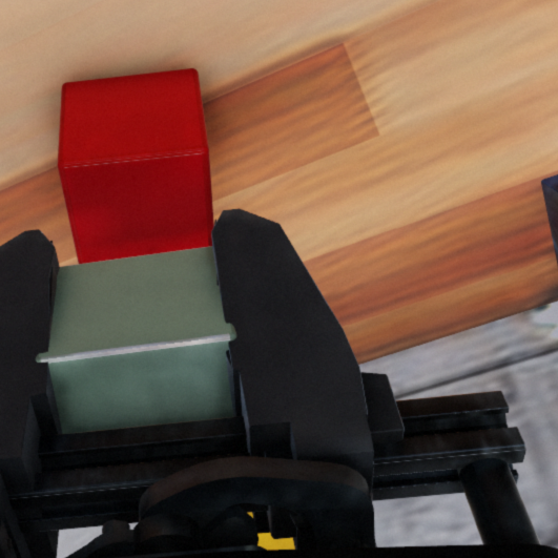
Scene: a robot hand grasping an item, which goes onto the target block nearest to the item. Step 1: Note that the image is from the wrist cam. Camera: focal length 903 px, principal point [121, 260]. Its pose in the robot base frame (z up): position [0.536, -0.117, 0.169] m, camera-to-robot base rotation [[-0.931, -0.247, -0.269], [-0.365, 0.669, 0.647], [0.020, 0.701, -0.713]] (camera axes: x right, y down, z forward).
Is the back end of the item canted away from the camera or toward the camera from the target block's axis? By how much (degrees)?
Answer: Toward, 16 degrees
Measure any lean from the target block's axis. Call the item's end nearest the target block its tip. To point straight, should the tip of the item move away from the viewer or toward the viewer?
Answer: toward
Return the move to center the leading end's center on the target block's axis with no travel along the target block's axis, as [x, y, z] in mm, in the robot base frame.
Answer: [-1.0, 1.8, 0.0]
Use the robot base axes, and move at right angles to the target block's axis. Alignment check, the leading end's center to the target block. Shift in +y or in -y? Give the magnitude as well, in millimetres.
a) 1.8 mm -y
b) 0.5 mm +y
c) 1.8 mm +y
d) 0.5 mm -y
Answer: c
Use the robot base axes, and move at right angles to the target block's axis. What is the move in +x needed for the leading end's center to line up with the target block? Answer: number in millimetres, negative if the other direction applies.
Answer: -1.0
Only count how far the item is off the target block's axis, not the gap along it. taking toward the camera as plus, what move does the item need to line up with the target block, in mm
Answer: -2.0 mm
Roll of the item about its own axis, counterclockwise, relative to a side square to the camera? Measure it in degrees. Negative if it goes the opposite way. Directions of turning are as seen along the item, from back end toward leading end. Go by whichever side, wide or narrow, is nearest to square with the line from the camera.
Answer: 6
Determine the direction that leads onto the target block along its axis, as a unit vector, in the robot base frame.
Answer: [0.00, 0.00, -1.00]
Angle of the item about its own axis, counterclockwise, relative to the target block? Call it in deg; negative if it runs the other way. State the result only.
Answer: 2
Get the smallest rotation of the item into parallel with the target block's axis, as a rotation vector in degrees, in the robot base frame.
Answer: [-15, -7, 0]
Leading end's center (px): [144, 326]
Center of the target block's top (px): [140, 213]
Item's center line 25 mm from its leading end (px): [148, 413]
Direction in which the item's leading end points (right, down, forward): [0.00, -0.48, 0.88]
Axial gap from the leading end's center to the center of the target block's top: 32.6 mm
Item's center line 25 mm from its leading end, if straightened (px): [150, 445]
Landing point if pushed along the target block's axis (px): [138, 206]
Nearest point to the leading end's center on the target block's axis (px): [146, 333]
